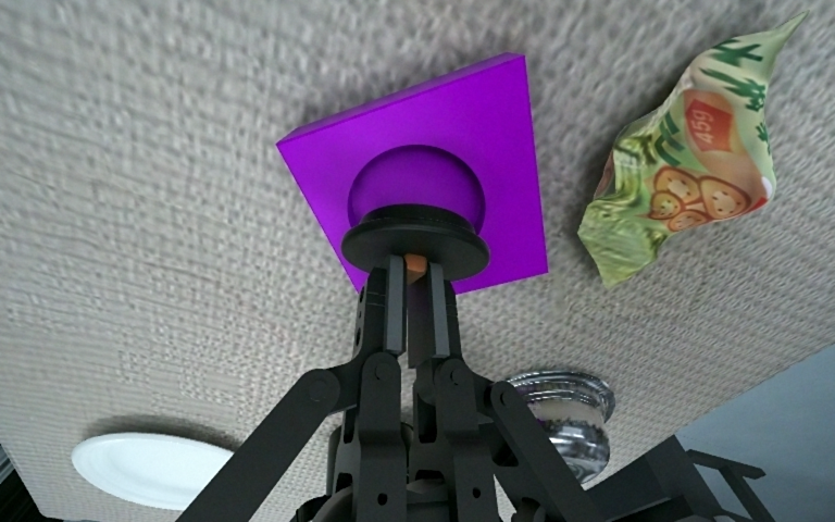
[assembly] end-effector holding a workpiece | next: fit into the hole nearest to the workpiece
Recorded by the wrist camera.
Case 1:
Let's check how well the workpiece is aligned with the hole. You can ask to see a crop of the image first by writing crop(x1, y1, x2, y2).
crop(320, 140, 550, 370)
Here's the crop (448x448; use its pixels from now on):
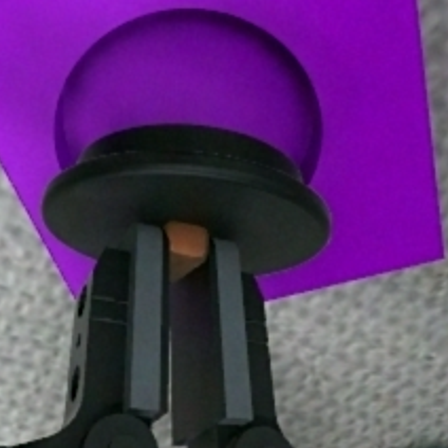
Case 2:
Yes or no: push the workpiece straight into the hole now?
No. Swing the workpiece's back end 4.2 deg to the right and 34.1 deg toward the viewer, pivoting on its leading end. Then push it straight in.
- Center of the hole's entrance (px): (188, 145)
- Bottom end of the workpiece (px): (189, 182)
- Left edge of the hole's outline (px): (54, 145)
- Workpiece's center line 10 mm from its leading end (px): (185, 225)
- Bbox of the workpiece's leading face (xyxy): [76, 122, 302, 225]
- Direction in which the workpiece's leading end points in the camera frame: [0.07, -0.93, 0.36]
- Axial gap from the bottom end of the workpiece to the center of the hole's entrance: 15.5 mm
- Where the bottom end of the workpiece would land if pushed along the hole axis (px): (189, 149)
